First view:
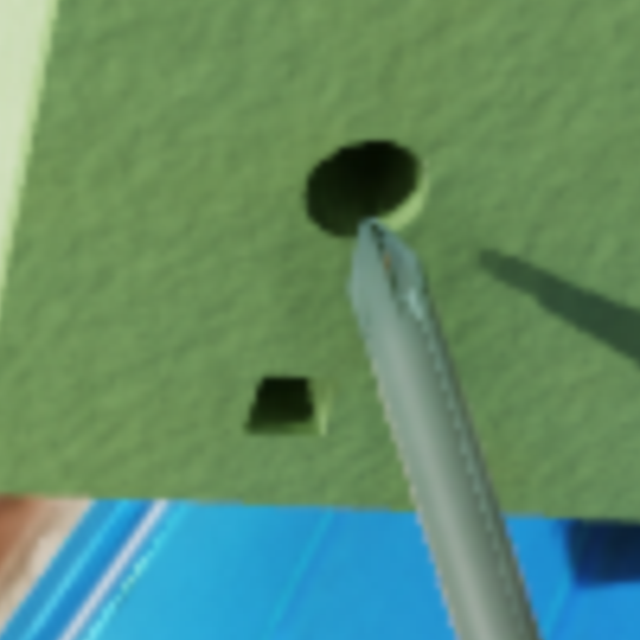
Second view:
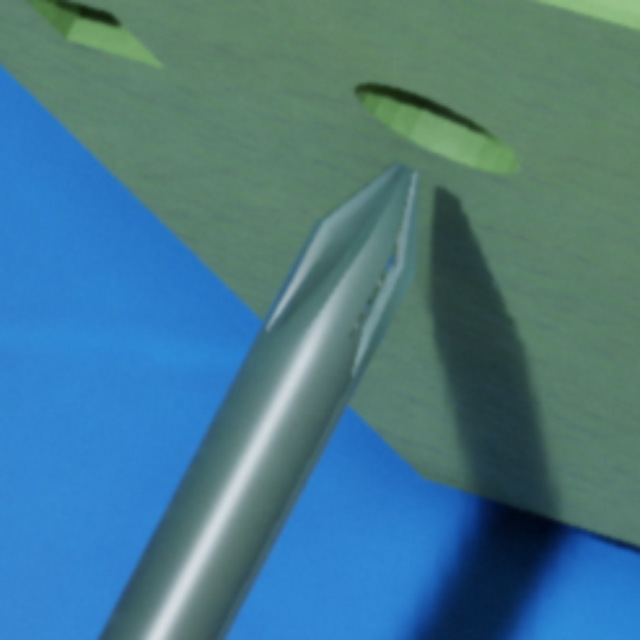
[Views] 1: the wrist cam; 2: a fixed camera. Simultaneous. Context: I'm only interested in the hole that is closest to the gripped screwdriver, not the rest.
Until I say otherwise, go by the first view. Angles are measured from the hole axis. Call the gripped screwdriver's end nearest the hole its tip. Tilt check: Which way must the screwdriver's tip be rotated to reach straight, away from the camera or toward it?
The tip must be rotated 6° away from the camera.

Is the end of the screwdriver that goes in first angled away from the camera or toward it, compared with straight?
toward

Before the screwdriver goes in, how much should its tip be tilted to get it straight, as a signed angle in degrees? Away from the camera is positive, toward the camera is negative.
+6°
